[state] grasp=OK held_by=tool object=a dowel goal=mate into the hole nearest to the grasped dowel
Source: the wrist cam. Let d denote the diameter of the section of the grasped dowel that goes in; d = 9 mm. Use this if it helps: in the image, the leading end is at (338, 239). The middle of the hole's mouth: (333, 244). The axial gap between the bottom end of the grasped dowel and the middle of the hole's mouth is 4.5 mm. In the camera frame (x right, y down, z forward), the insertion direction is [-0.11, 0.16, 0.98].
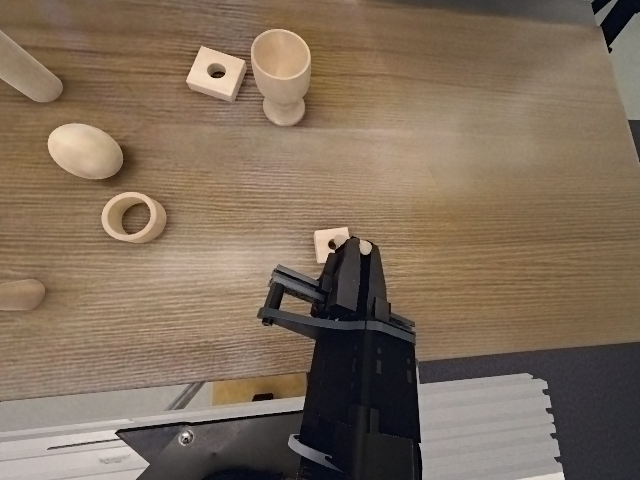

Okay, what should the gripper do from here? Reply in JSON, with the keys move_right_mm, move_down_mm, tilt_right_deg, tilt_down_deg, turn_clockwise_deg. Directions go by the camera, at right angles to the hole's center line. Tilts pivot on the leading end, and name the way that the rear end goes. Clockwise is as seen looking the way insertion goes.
{"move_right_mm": -3.5, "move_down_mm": 3.5, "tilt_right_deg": -10, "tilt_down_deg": -15, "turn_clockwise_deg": 0}
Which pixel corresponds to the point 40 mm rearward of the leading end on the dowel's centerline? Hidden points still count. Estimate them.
(359, 245)
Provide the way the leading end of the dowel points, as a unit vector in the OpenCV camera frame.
[-0.28, -0.10, 0.96]
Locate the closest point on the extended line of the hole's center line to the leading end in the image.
(334, 243)
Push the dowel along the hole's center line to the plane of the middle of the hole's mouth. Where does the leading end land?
(337, 240)
